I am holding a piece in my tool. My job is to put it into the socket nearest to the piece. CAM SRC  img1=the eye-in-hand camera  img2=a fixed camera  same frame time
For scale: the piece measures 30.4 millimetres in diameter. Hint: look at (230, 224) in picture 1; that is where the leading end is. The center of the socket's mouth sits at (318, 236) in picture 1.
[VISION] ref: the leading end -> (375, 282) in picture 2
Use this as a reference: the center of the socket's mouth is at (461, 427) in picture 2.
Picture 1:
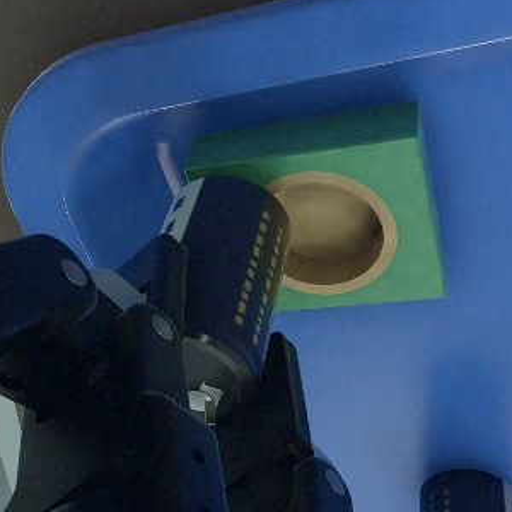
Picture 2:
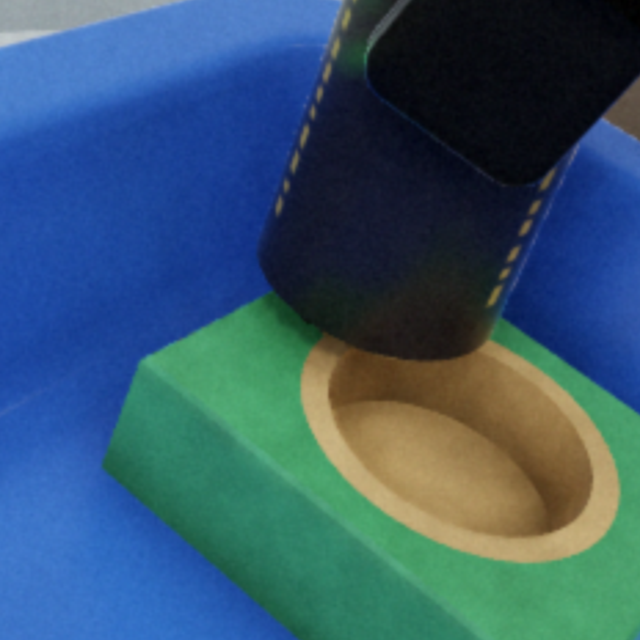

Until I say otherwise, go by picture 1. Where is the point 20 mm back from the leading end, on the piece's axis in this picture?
(213, 278)
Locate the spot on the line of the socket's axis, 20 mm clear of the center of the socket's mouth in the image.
(310, 289)
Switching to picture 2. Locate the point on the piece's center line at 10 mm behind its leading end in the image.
(402, 216)
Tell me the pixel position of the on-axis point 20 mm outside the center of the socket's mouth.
(532, 288)
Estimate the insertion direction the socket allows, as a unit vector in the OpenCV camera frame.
[-0.34, 0.84, 0.41]
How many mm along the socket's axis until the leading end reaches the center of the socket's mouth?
3 mm
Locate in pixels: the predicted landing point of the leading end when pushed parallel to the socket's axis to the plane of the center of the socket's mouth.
(366, 302)
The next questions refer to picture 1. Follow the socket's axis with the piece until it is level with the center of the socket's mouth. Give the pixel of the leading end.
(232, 217)
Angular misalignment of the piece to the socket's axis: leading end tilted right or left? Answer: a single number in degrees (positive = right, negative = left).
0.7
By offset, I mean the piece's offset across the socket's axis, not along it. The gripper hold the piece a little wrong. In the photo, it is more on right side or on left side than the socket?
Left side
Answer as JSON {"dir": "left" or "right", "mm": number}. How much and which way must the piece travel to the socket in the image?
{"dir": "right", "mm": 22}
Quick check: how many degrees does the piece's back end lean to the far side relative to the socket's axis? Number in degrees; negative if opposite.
1.5
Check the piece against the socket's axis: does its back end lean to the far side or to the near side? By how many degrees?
1.5° to the far side
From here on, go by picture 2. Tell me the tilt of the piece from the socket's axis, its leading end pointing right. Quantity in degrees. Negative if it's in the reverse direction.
1.5
